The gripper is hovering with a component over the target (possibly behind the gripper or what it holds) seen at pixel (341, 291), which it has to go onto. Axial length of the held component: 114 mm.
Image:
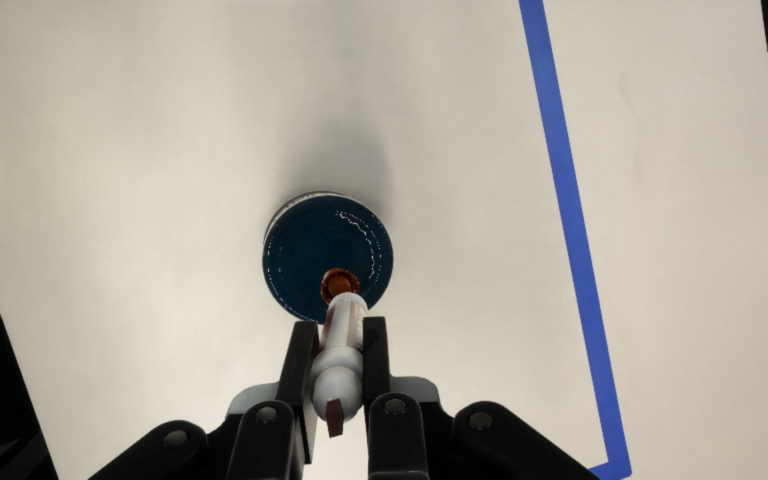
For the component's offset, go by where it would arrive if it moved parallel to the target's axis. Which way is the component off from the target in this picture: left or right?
right
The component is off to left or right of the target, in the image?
Right
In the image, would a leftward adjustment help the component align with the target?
Yes
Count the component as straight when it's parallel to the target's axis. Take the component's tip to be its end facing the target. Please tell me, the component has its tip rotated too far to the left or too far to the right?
Too far to the right.
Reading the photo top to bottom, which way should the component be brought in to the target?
Toward the top
